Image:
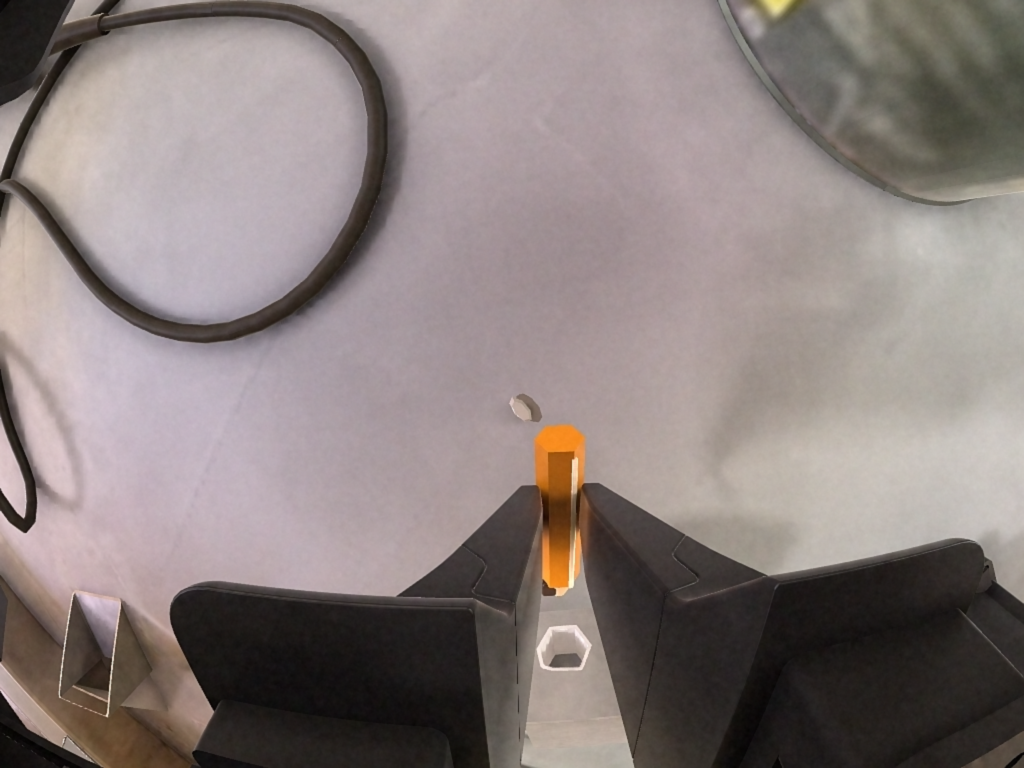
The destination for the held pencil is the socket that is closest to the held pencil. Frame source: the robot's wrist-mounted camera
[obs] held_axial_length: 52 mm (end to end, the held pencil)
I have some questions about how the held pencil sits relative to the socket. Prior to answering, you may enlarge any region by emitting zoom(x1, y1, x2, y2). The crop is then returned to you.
zoom(410, 450, 670, 710)
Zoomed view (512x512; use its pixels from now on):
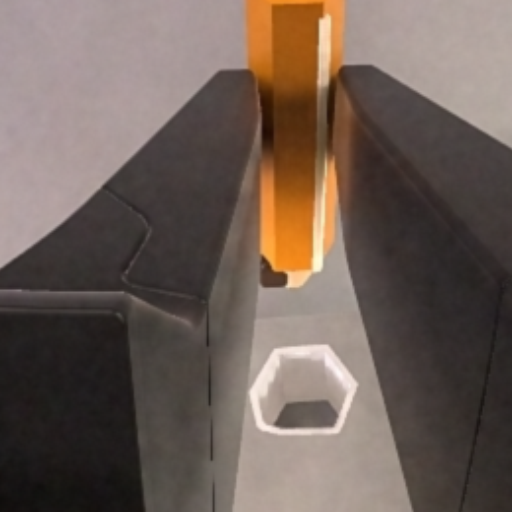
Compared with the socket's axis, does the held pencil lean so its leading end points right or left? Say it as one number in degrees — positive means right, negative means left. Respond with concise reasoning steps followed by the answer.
Leading end at (293, 289)
30 mm back along its center line: (294, 133)
If it were straight, that would be at (278, 163)
The difference has a component of 20.0 px right
At about 9.05 px/mm, that's 20.0 / 9.05 = 2.2 mm
Its rear end leans asin(2.2 / 30) = 4° that way, so its leading end points left
=> -4
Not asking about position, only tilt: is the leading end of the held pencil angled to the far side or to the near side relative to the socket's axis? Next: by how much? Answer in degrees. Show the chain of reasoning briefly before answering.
If it were straight, the held pencil would be seen about 28° from end-on
It's seen about 36° from end-on
Its rear end leans 36 - 28 = 8° to the far side, so its leading end points to the near side
=> near side, 8°
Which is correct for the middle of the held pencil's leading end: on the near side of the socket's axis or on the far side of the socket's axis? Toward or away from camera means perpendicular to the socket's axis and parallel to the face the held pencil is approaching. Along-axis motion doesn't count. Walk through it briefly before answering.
Leading end at (293, 289), socket at (302, 391)
Gap along the axis ≈ 15.5 mm
Pushed straight in, it lands at (298, 338)
Its miss has a component of 53.7 px to the far side
Scale that way ≈ 6.2 px/mm
Offset = 53.7 / 6.2 = 8.7 mm
=> far side
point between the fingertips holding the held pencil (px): (285, 113)
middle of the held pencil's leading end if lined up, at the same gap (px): (297, 347)
